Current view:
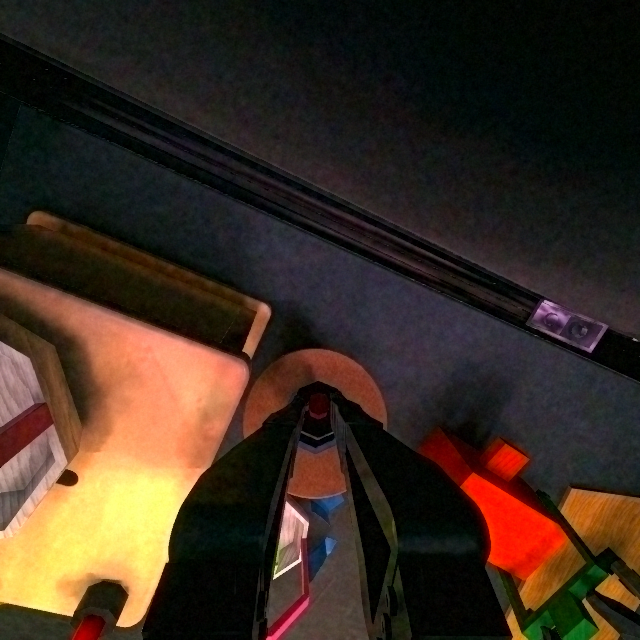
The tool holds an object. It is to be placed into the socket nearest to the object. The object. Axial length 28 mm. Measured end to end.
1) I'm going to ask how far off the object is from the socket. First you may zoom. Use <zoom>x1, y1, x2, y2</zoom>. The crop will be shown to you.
<zoom>260, 360, 370, 470</zoom>
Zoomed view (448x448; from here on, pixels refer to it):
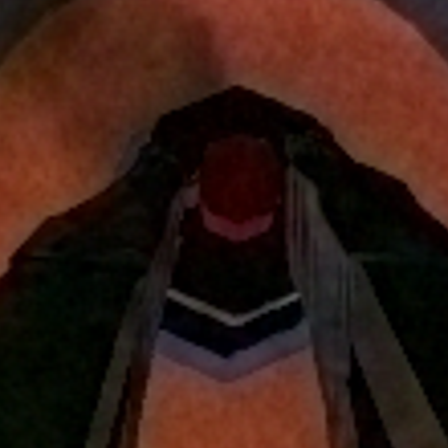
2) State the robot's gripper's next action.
Swing the object's tail end 3 deg toward the bottom of the picture, pivoting on its leading end. Shift the object 1.6 mm toward the bottom of the picture. Then guide it straight in.
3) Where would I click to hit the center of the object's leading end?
[234, 214]
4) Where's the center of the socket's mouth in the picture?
[226, 234]
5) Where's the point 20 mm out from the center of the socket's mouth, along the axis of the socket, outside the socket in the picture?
[232, 222]
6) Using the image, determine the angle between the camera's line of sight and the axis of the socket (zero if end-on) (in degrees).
4
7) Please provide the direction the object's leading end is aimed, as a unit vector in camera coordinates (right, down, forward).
[-0.03, 0.39, 0.92]
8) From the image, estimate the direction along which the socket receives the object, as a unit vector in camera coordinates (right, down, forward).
[-0.04, 0.35, 0.94]
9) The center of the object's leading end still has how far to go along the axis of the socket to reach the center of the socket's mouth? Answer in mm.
Unclear when looking along the axis: about 0 to 16 mm. A side view would settle it.
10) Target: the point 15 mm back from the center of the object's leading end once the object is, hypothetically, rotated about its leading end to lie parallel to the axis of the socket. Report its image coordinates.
[239, 202]
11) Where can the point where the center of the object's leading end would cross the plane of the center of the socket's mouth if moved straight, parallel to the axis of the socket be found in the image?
[231, 222]
